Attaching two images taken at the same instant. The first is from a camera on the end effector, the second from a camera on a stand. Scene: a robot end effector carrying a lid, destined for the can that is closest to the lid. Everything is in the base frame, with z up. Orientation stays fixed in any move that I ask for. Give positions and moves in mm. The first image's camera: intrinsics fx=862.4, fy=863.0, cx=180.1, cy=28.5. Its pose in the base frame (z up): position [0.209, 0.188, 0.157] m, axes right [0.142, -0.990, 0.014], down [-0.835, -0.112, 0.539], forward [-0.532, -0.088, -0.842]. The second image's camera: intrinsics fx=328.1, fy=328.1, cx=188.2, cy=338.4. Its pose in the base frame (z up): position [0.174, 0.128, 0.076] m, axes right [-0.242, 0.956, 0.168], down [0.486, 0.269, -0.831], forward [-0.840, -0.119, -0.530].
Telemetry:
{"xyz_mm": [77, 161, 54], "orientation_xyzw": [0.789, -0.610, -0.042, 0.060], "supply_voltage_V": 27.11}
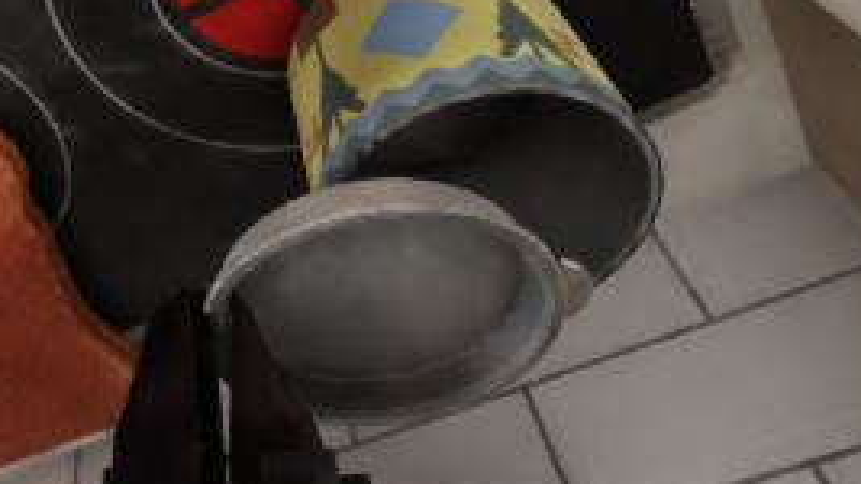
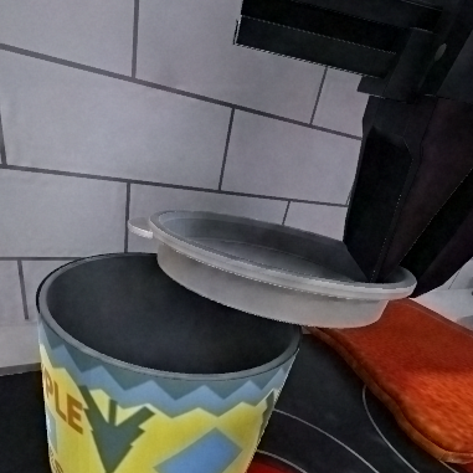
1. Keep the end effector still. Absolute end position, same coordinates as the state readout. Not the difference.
[77, 161, 54]
